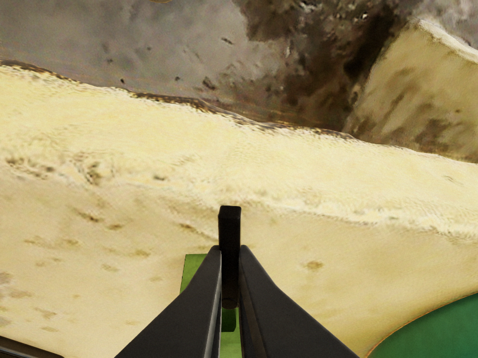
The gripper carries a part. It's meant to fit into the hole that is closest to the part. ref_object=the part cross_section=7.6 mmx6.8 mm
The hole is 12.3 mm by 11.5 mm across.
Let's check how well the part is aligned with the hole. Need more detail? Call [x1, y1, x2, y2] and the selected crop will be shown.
[160, 238, 280, 358]
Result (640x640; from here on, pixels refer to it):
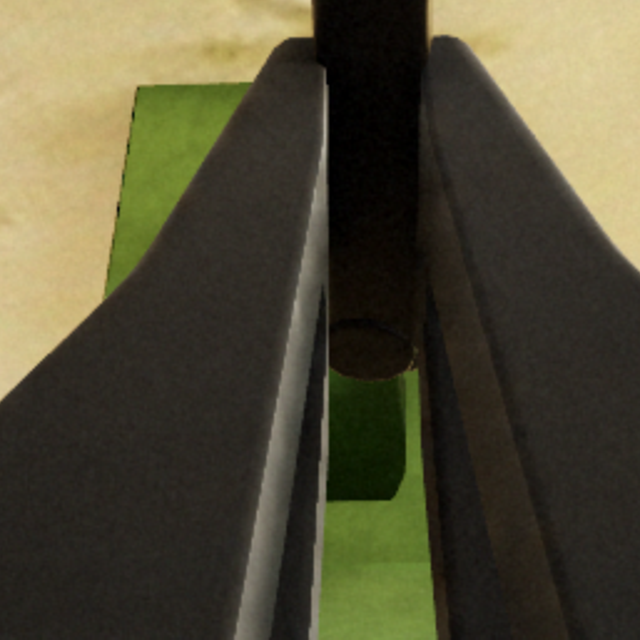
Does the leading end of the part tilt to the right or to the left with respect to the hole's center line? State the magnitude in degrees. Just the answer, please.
Left, 4°
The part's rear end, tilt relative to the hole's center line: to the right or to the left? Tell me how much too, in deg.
Right, 4°
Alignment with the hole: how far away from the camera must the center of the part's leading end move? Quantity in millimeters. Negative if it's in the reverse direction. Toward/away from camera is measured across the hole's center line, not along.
+2.3
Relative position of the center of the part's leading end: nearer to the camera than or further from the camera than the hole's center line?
Nearer
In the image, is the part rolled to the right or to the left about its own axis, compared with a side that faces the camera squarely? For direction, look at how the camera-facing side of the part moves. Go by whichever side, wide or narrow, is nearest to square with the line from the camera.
Left
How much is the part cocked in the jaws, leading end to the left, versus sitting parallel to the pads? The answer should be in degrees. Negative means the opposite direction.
-1
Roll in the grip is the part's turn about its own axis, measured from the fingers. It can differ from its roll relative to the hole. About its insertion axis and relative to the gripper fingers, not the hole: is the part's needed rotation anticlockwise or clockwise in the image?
anticlockwise
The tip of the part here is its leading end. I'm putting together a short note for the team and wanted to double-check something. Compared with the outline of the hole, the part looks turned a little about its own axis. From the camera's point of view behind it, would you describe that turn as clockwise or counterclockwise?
Clockwise
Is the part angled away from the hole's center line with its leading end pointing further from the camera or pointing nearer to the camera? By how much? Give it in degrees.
Nearer, 5°
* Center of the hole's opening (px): (328, 428)
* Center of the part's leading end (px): (377, 343)
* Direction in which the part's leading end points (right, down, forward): [-0.01, 0.83, 0.56]
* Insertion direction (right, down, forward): [0.05, 0.76, 0.65]
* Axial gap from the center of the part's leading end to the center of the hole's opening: 15.7 mm
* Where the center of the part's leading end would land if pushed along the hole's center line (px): (391, 444)
